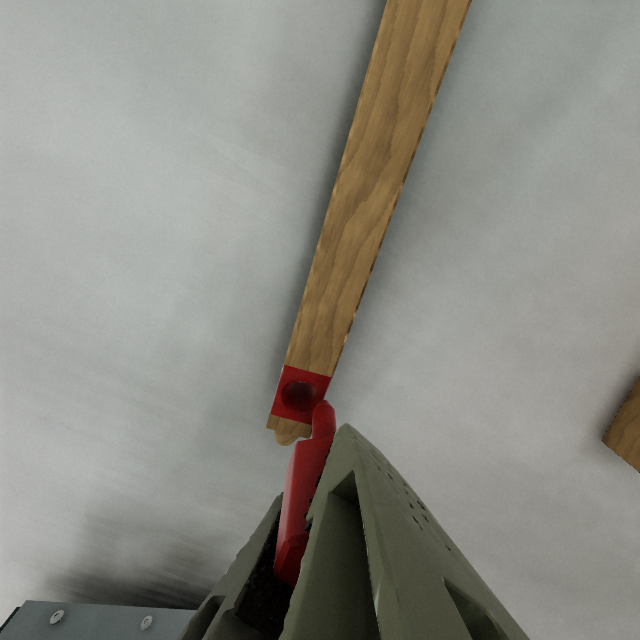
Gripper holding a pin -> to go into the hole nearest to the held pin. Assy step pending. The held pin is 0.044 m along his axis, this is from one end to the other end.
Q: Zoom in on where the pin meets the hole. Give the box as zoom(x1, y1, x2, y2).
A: zoom(250, 350, 380, 480)
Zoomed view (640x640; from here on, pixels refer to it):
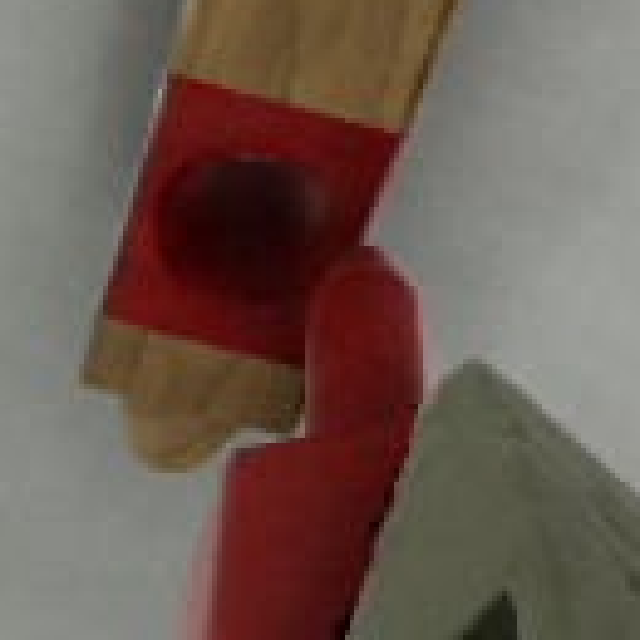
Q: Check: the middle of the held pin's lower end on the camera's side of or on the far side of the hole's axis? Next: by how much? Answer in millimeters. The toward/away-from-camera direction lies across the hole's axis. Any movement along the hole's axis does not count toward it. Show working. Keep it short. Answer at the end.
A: Leading end at (364,262), hole at (246,229)
Gap along the axis ≈ 0.5 mm
Pushed straight in, it lands at (364,257)
Its miss has a component of 17.2 px away from the camera
Scale that way ≈ 12.51 px/mm
Offset = 17.2 / 12.51 = 1.4 mm
So: far side, 1.4 mm
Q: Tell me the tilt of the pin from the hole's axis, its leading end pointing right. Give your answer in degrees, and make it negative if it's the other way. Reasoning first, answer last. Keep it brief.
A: Leading end at (364,262)
20 mm back along its center line: (367,512)
If it were straight, that would be at (357,513)
The difference has a component of 10.3 px right
At about 19.38 px/mm, that's 10.3 / 19.38 = 0.5 mm
Its rear end leans asin(0.5 / 20) = 1° that way, so its leading end points left
So: -1
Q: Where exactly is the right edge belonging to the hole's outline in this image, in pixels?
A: (334,237)
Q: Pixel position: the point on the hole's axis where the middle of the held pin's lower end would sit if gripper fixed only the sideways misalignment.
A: (245,233)
